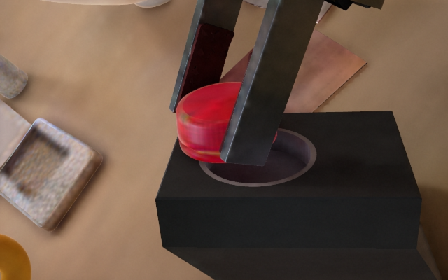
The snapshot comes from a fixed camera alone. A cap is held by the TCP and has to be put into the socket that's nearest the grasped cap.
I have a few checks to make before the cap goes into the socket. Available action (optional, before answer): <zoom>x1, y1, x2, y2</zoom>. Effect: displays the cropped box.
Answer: <zoom>100, 10, 350, 260</zoom>
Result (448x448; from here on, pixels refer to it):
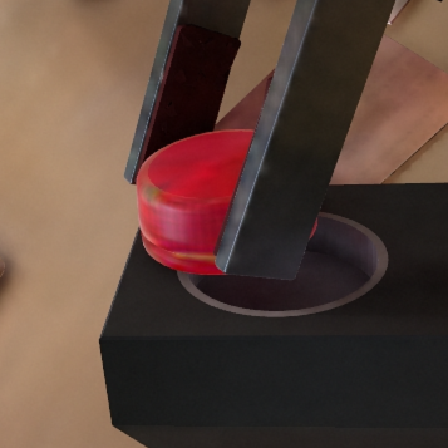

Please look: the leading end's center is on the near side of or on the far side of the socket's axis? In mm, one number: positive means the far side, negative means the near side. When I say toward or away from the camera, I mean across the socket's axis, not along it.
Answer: 13.8

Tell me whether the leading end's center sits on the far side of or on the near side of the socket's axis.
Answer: far side

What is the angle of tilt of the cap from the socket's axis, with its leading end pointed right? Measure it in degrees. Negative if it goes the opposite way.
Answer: 3

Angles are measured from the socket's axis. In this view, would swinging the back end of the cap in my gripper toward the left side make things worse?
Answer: Yes

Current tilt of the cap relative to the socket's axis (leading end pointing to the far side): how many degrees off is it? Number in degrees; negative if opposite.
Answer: 1

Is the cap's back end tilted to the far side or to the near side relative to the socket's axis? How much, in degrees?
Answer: 1° to the near side
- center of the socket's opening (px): x=281, y=258
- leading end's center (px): x=229, y=228
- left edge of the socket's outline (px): x=185, y=264
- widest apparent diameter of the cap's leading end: 176 px
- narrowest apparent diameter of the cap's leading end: 86 px
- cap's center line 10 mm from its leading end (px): x=224, y=190
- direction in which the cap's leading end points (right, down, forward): [0.12, 0.86, 0.49]
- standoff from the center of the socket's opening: 1.0 mm
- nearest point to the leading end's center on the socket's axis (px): x=281, y=254
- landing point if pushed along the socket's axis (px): x=229, y=232
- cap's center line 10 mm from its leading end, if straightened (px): x=226, y=190
